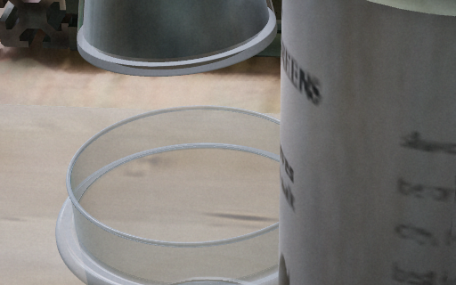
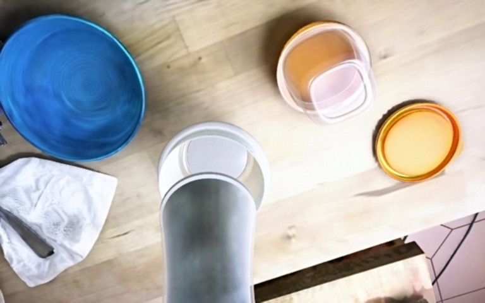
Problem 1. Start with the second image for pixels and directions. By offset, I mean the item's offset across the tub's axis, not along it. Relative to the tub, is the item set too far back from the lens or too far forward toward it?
Too far forward toward the lens, 4.9 mm.

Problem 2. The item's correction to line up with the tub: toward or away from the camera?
Away

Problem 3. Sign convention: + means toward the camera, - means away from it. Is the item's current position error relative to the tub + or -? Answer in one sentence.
The error is +.

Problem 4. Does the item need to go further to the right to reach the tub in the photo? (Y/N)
N

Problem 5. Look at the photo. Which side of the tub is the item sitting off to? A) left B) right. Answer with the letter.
B

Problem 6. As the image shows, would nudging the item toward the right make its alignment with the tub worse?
Yes

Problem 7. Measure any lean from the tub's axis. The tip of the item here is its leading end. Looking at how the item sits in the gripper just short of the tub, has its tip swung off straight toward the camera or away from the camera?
Its tip has swung 1.9° toward the camera.

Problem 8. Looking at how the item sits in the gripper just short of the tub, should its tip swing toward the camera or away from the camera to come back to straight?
Its tip should swing 1.9° away from the camera.

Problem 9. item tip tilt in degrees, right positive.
-5.4

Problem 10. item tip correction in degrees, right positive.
5.4

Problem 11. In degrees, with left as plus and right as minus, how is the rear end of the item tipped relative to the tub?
-5.4°
